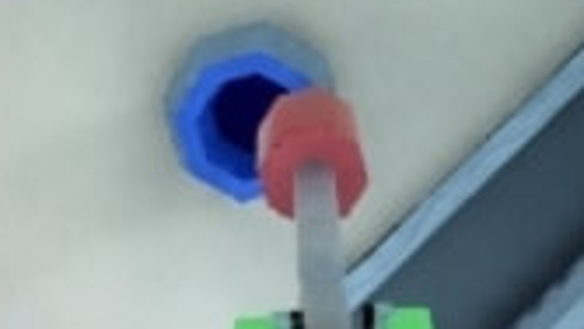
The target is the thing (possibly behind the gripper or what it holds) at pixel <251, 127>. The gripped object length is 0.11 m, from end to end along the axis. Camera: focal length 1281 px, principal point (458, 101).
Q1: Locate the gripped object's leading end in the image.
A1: (310, 134)

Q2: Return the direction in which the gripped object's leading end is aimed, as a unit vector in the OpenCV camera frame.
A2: [-0.13, -0.33, 0.93]

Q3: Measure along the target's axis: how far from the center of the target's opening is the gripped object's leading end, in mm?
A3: Can't tell exactly when looking along the axis: about 27 to 55 mm. A look from the side would help.

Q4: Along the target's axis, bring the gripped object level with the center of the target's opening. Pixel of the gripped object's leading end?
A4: (305, 124)

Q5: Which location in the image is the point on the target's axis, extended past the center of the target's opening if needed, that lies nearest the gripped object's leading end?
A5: (250, 136)

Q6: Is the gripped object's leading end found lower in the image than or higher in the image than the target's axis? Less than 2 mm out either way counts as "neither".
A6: neither

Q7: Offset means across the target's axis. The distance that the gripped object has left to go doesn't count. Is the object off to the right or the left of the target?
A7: It's off to the right.

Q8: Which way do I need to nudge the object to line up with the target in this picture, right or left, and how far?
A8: Left, 11 mm

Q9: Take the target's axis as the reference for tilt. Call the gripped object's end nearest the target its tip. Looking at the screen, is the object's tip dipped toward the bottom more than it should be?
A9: No

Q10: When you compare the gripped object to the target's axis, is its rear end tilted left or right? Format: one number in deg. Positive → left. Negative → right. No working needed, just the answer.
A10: 1
